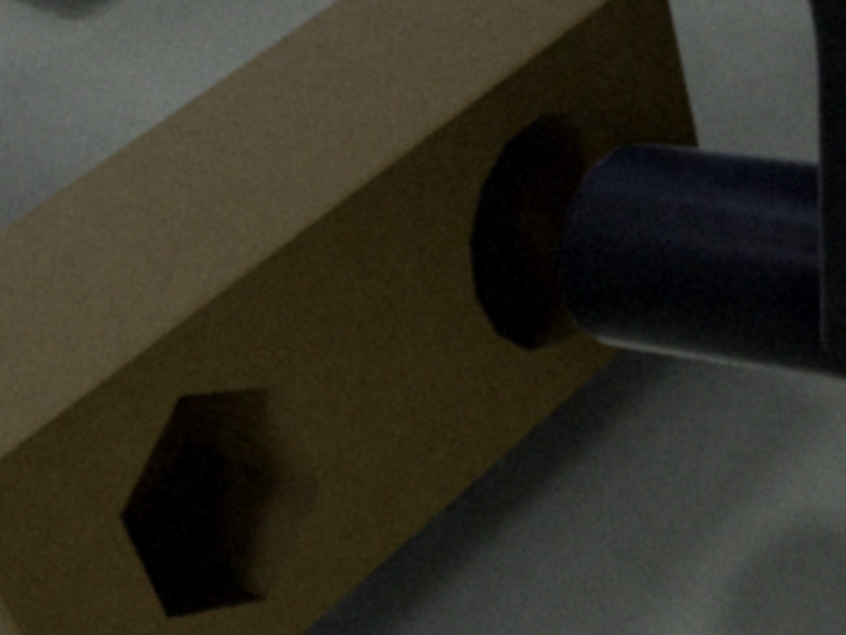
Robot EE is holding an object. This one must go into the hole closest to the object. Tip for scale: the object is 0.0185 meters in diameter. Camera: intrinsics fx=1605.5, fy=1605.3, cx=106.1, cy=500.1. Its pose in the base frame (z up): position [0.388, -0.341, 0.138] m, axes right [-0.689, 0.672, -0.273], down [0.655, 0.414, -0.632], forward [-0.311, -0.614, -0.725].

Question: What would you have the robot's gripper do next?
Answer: It's lined up and straight, so push it straight in.
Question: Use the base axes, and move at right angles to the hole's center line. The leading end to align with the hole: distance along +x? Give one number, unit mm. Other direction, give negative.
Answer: -0.3
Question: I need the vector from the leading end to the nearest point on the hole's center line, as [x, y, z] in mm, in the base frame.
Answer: [-0.3, 0.0, 0.0]
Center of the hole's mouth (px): [552, 232]
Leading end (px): [622, 243]
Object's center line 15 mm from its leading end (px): [766, 263]
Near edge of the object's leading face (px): [556, 235]
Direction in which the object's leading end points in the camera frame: [-0.57, -0.24, 0.79]
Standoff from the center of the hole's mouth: 8.3 mm
